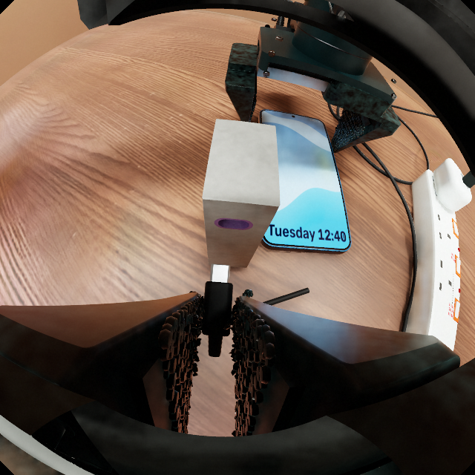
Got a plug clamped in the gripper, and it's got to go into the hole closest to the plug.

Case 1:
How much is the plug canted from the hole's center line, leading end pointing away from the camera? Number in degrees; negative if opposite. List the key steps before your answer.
If it were straight, the plug would be seen about 75° from end-on
It's seen about 81° from end-on
Its tail end leans 81 - 75 = 6° farther from the camera, so its leading end points closer to the camera
=> -6
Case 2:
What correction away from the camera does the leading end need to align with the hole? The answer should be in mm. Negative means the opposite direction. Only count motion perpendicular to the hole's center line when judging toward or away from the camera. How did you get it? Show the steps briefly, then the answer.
Leading end at (220, 264), hole at (233, 224)
Gap along the axis ≈ 15.3 mm
Pushed straight in, it lands at (223, 231)
Its miss has a component of 8.3 px farther from the camera
Scale that way ≈ 0.96 px/mm
Offset = 8.3 / 0.96 = 8.6 mm
=> -8.6
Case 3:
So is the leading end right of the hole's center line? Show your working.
Leading end at (220, 264), hole at (233, 224)
Gap along the axis ≈ 15.3 mm
Pushed straight in, it lands at (223, 231)
Its miss has a component of 9.4 px left
Scale that way ≈ 2.32 px/mm
Offset = 9.4 / 2.32 = 4.1 mm
=> no
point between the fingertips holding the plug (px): (217, 308)
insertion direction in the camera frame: [0.06, -0.92, 0.38]
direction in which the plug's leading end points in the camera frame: [0.06, -0.96, 0.29]
